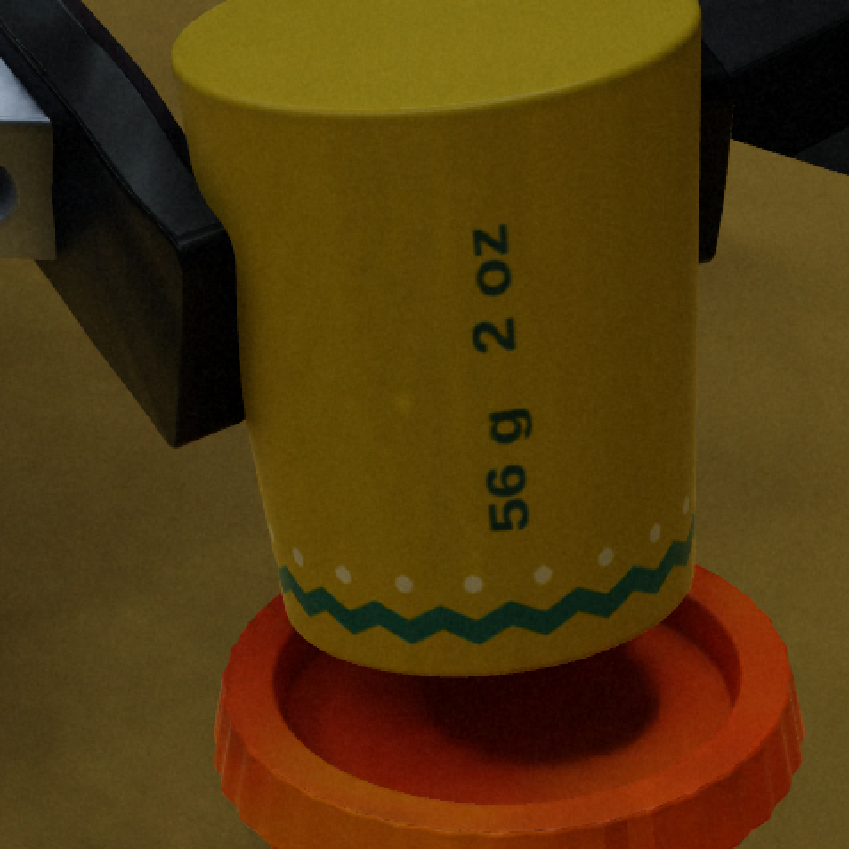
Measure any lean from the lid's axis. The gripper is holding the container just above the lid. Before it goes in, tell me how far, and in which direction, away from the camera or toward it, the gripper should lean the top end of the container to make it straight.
6 degrees, toward the camera

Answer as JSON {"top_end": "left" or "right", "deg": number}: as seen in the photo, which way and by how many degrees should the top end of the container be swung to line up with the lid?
{"top_end": "right", "deg": 4}

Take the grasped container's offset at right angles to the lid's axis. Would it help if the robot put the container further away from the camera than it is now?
No

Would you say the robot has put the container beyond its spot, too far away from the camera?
Yes

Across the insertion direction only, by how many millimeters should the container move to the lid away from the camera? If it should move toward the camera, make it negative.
-2.2 mm

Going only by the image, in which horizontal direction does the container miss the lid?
Leftward
